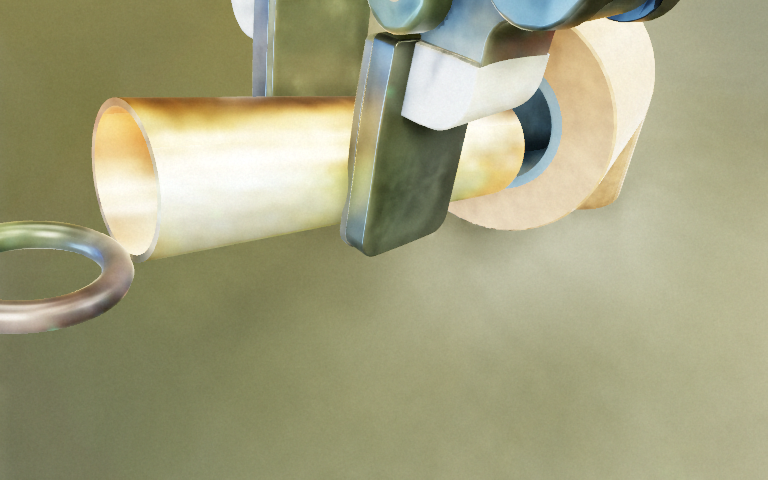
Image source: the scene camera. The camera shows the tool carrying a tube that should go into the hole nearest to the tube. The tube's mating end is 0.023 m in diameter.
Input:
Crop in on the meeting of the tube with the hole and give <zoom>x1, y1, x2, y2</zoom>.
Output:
<zoom>220, 20, 680, 480</zoom>
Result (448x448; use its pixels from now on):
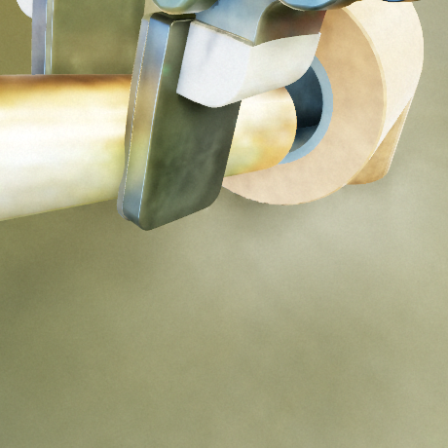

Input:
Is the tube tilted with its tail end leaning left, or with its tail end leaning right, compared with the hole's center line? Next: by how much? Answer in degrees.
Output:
16° left

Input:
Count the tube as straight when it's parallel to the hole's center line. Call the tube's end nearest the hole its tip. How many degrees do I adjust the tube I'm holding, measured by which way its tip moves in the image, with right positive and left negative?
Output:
-16°

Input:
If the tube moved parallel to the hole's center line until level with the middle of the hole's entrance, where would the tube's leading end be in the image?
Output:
[261, 117]

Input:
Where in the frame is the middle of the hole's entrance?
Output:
[264, 100]

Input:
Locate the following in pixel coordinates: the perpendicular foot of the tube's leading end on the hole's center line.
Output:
[258, 105]

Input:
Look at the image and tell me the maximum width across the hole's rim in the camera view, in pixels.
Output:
118

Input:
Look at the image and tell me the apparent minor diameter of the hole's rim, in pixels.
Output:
107

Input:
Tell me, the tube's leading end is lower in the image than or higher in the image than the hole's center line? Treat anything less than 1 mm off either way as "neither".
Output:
Lower

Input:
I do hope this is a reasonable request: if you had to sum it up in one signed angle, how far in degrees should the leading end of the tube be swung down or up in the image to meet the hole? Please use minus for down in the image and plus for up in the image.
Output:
+12°

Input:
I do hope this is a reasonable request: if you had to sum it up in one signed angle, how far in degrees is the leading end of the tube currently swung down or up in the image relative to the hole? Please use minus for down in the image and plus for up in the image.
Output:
-12°

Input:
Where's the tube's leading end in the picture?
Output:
[255, 122]

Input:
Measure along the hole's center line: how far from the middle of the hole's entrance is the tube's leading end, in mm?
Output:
4.1 mm

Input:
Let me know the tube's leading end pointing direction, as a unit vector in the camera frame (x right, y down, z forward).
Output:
[0.71, -0.17, 0.68]

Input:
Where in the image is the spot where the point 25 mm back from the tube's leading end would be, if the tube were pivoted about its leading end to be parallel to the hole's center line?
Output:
[207, 160]
